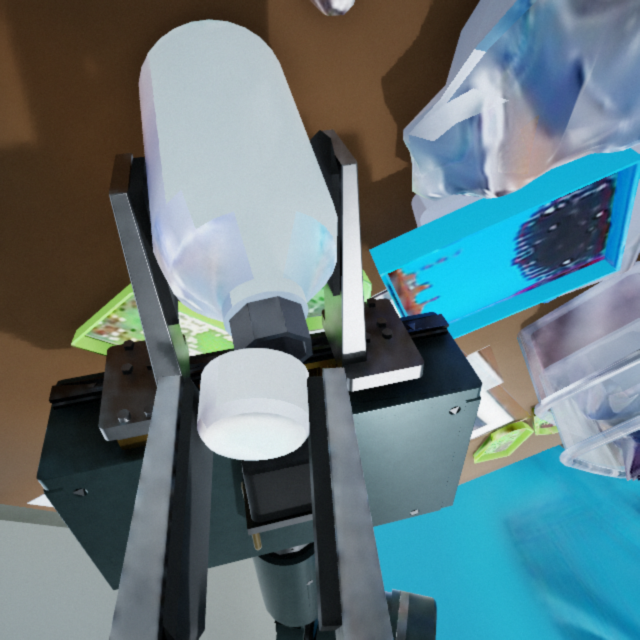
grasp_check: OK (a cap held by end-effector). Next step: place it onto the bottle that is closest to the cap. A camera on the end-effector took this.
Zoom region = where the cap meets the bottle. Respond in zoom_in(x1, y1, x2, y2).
zoom_in(170, 310, 410, 550)
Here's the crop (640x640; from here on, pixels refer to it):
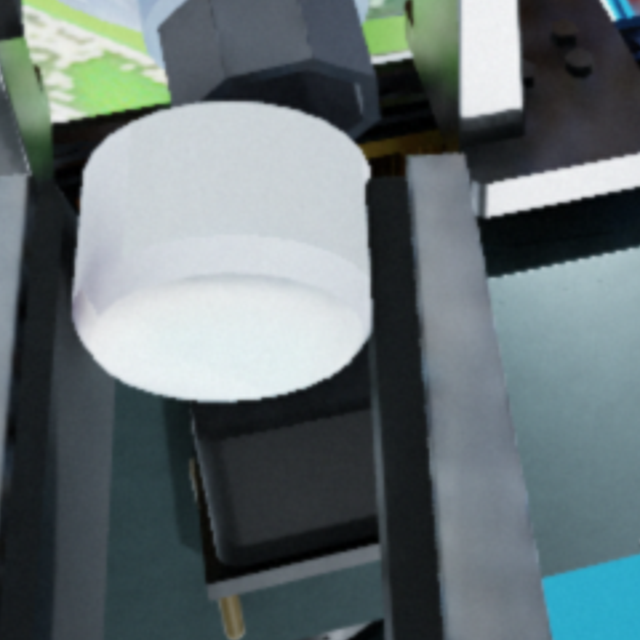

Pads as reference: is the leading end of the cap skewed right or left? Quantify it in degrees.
0 deg

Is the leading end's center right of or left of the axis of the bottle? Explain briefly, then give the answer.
Leading end at (228, 187), bottle at (280, 121)
Gap along the axis ≈ 5.1 mm
Pushed straight on, it lands at (217, 131)
Its miss has a component of 63.7 px left
Scale that way ≈ 12.72 px/mm
Offset = 63.7 / 12.72 = 5.0 mm
So: Left

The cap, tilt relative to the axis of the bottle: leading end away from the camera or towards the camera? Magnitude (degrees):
Away, 6 deg
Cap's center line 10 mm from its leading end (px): (228, 304)
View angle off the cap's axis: 56 deg
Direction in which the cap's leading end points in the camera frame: [-0.08, -0.76, 0.64]
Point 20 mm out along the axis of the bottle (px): (334, 355)
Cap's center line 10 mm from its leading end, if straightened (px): (252, 306)
